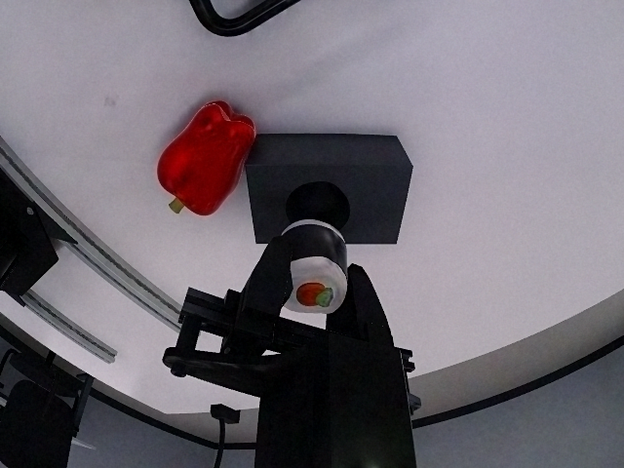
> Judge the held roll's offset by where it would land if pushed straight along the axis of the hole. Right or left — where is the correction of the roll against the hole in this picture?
Right
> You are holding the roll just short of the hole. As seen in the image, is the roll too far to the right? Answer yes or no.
No
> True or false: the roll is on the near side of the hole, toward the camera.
False
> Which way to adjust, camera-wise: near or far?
Near.
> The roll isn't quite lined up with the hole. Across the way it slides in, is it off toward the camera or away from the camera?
away
